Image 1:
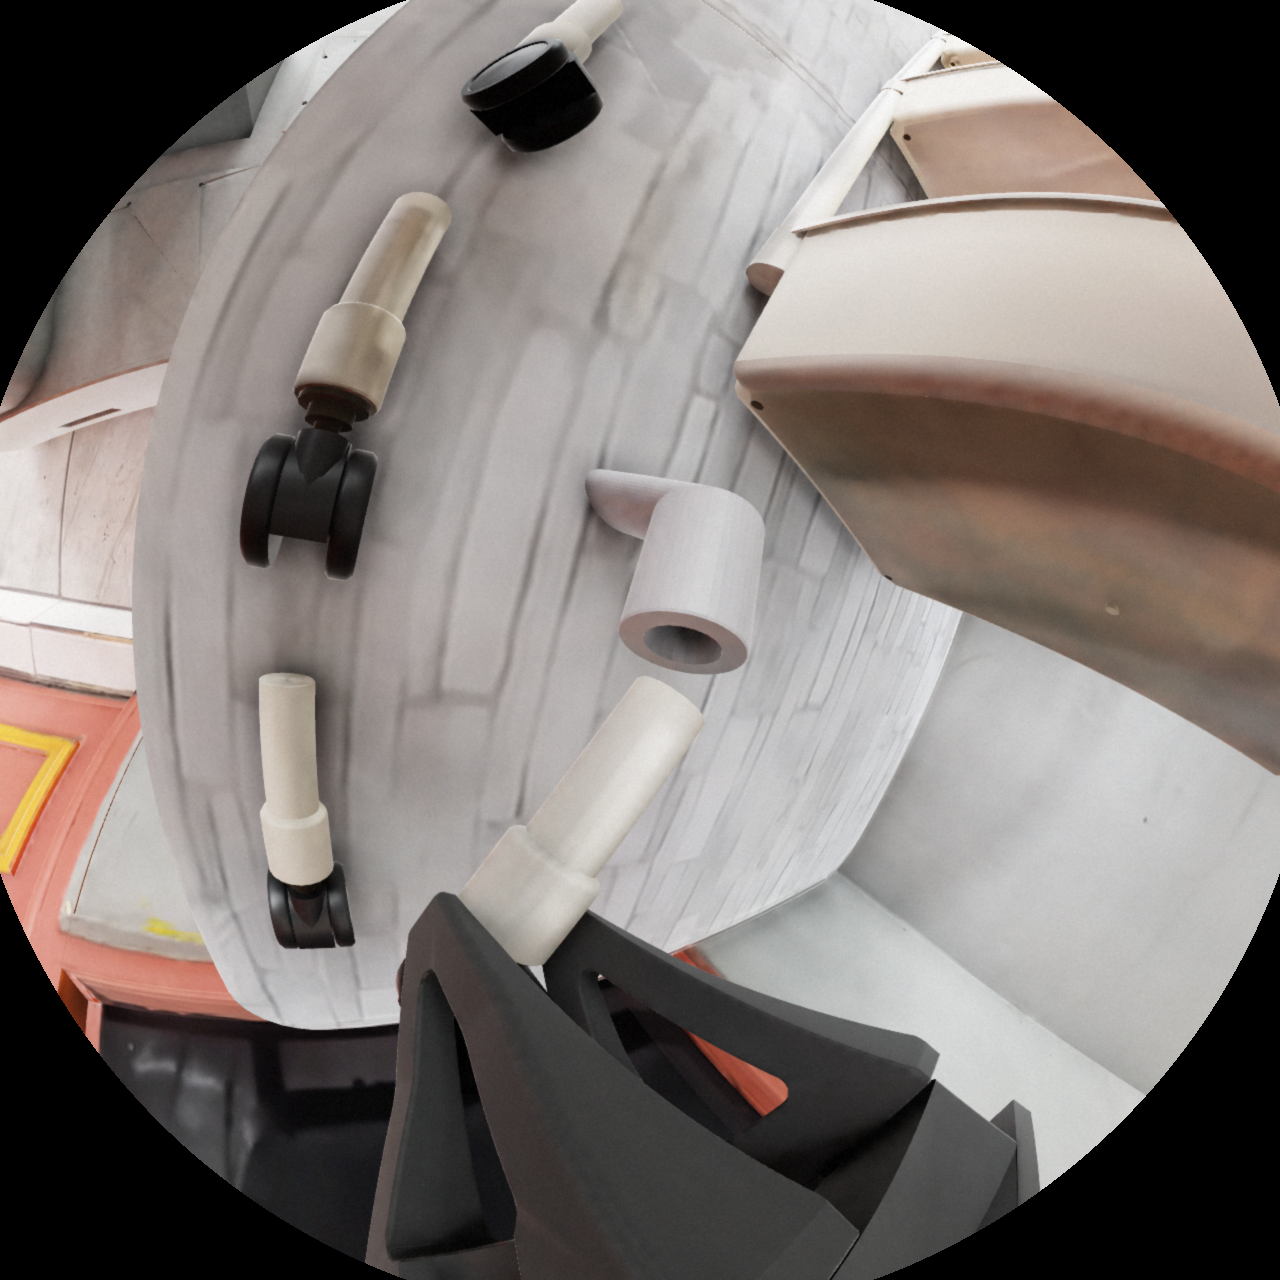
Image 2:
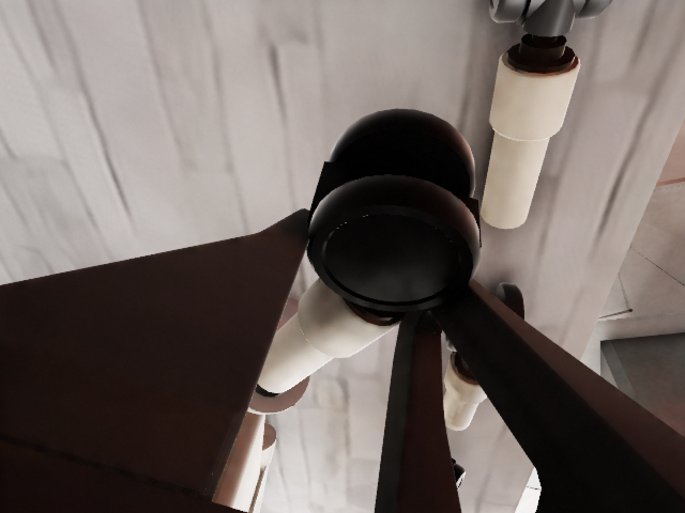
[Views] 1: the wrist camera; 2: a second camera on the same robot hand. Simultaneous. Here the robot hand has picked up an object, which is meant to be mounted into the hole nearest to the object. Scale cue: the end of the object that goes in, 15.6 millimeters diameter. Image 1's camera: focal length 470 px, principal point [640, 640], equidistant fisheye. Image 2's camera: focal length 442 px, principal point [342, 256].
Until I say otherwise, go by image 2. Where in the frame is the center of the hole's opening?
[271, 371]
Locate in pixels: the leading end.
[274, 368]
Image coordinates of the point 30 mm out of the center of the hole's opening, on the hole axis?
[283, 361]
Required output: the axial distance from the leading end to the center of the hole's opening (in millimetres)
11.7 mm
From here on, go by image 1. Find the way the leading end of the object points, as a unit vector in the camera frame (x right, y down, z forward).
[0.57, -0.76, 0.31]
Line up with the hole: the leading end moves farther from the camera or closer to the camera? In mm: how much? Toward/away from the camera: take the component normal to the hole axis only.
Closer, 0.1 mm
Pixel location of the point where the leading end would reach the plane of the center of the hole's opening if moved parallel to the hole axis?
[683, 646]
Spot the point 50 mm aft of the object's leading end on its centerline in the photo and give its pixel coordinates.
[516, 909]
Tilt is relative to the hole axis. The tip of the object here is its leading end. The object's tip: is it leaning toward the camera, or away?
toward
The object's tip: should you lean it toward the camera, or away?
away
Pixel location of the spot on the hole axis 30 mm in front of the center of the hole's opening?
[648, 791]
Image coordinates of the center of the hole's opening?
[682, 646]
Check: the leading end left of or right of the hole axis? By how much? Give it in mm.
Right, 0.3 mm
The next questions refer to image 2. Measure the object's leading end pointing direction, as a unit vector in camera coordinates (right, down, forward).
[-0.50, 0.51, 0.70]
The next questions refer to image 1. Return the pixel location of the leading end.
[671, 700]
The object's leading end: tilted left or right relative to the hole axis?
Right
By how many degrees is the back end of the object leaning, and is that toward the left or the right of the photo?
21°, toward the left.
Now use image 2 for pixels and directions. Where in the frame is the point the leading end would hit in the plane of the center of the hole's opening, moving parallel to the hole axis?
[270, 371]
